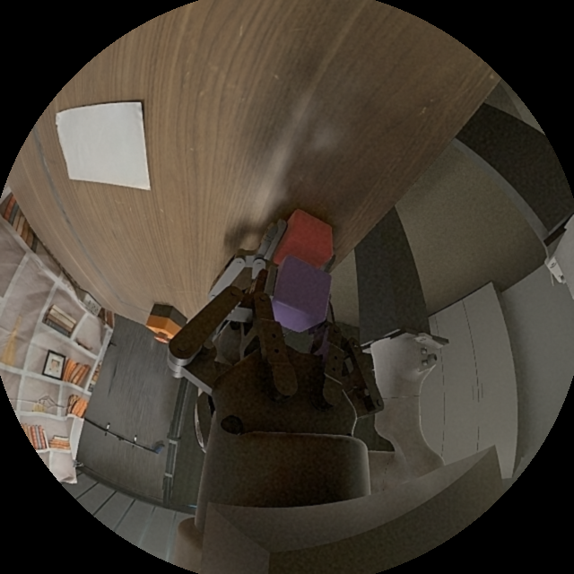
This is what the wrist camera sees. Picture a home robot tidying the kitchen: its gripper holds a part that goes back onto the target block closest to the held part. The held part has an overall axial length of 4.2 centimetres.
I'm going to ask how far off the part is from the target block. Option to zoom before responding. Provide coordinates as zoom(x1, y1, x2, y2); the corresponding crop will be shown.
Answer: zoom(210, 200, 350, 340)
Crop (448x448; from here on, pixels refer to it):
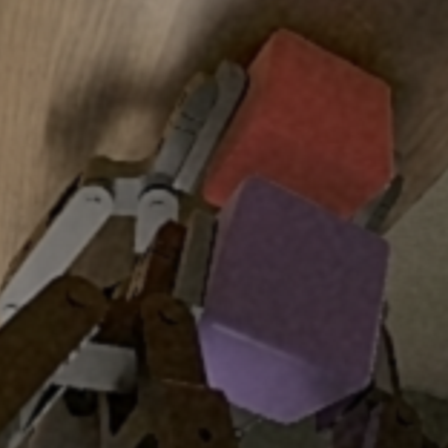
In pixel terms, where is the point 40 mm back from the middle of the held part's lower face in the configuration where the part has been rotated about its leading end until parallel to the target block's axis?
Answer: [272, 377]
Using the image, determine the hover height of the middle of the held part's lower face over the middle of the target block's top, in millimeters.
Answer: 17.3 mm
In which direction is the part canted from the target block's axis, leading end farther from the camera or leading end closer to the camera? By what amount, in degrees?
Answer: 0 degrees
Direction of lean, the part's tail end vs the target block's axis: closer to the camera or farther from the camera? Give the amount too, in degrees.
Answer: 0 degrees
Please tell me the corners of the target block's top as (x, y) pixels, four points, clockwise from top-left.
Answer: [265, 120], [393, 182], [315, 249], [200, 201]
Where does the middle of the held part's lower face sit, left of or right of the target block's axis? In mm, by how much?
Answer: Right, 0.1 mm
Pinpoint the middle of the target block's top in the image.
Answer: [293, 192]
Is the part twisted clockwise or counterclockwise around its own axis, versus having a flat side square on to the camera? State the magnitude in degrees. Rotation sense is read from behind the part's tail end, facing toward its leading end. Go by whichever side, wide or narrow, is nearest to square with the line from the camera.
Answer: Clockwise, 19 degrees
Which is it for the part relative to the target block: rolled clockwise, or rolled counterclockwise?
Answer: Counterclockwise
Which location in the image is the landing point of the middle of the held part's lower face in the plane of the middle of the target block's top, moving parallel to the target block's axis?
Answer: [293, 191]
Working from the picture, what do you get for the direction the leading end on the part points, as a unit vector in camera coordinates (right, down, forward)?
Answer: [0.24, -0.82, 0.51]
